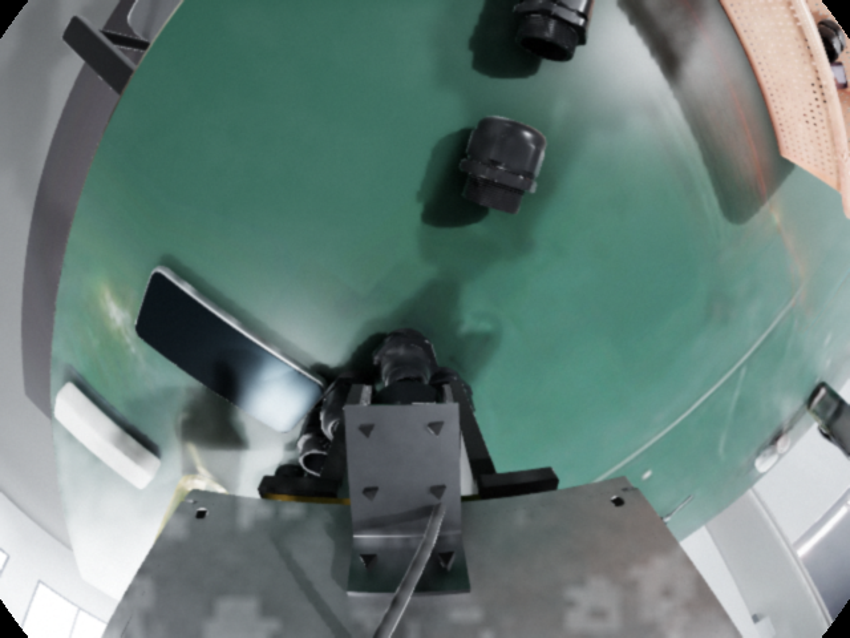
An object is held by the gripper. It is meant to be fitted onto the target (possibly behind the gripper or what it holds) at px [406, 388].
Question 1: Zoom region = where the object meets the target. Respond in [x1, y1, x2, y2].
[340, 320, 480, 460]
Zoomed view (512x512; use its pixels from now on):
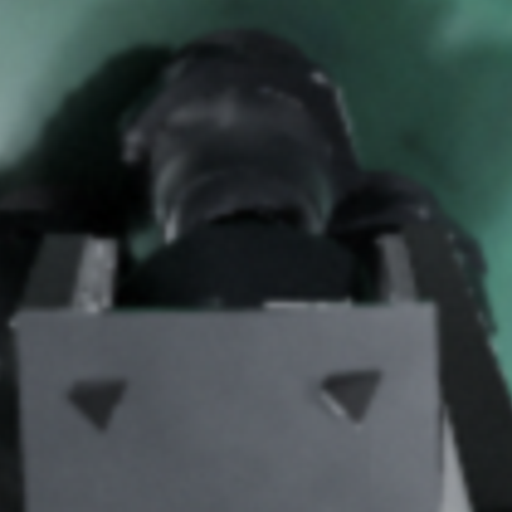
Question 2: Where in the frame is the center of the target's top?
(244, 250)
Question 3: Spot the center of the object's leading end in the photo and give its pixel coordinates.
(246, 309)
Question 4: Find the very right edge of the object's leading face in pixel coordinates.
(374, 303)
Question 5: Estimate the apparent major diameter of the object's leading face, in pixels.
256
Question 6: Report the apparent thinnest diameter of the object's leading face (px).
167
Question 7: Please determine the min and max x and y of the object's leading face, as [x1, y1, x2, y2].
[117, 218, 373, 387]
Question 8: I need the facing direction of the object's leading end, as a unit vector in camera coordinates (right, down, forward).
[-0.07, -0.57, 0.82]
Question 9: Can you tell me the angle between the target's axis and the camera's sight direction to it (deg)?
40
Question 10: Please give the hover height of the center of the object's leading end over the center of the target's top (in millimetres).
20.1
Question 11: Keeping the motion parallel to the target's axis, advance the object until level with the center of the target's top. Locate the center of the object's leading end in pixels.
(243, 225)
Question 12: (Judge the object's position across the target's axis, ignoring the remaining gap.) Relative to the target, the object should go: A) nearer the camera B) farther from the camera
B
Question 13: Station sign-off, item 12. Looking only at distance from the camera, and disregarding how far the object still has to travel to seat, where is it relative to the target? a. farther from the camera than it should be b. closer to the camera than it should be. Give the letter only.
b
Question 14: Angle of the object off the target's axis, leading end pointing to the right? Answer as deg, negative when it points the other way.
0
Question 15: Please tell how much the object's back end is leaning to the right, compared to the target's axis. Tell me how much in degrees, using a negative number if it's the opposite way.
0
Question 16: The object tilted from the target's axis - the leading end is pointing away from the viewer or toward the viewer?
toward
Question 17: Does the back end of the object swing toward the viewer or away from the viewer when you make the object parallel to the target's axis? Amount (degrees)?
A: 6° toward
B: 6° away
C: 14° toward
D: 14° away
A
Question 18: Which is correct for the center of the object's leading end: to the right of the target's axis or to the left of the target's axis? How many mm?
0.0 mm
